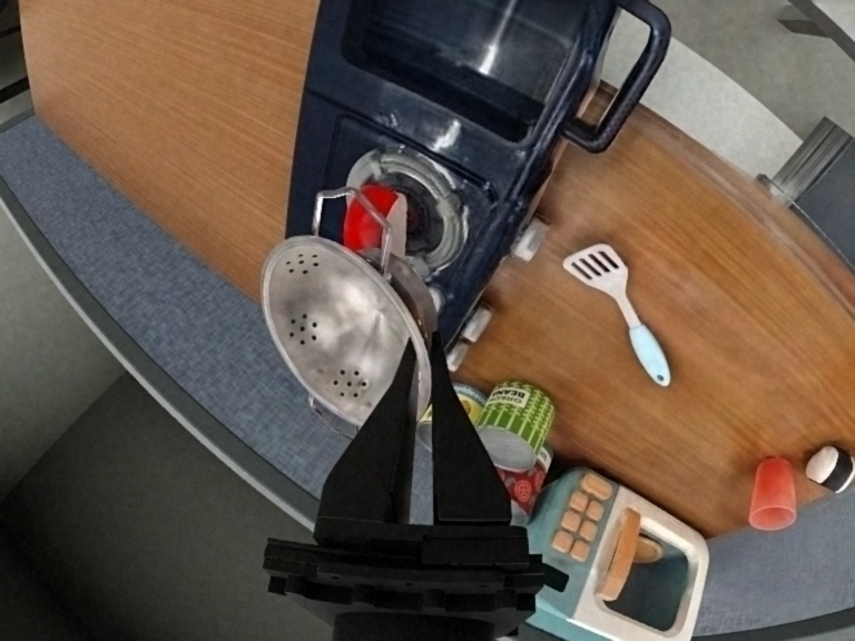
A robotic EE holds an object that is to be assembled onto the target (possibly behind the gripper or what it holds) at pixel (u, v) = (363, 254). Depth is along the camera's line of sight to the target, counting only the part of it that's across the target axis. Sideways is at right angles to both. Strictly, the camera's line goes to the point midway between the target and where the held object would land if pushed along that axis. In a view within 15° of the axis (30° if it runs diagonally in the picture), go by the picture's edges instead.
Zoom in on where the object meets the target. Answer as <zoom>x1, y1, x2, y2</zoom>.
<zoom>300, 190, 530, 420</zoom>
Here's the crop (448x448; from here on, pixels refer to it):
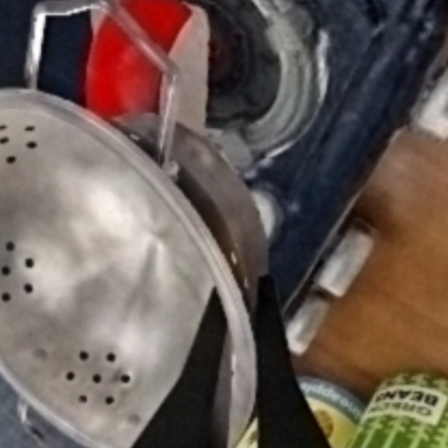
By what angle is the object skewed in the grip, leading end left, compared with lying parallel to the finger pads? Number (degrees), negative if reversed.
-29
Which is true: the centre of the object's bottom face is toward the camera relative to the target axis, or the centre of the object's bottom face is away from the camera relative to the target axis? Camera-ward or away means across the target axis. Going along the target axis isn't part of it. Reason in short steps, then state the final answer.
Leading end at [167, 224], target at [125, 125]
Gap along the axis ≈ 23.6 mm
Pushed straight on, it lands at [214, 174]
Its miss has a component of 30.5 px toward the camera
Scale that way ≈ 2.41 px/mm
Offset = 30.5 / 2.41 = 12.7 mm
Final answer: toward
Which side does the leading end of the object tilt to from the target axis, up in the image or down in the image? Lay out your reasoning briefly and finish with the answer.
Leading end at [167, 224]
30 mm back along its center line: [90, 283]
If it were straight, that would be at [99, 300]
The difference has a component of 18.6 px up in the image
At about 4.33 px/mm, that's 18.6 / 4.33 = 4.3 mm
Its rear end leans asin(4.3 / 30) = 8° that way, so its leading end points down in the image
Final answer: down
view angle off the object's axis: 48 degrees
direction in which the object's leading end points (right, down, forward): [0.53, -0.47, 0.71]
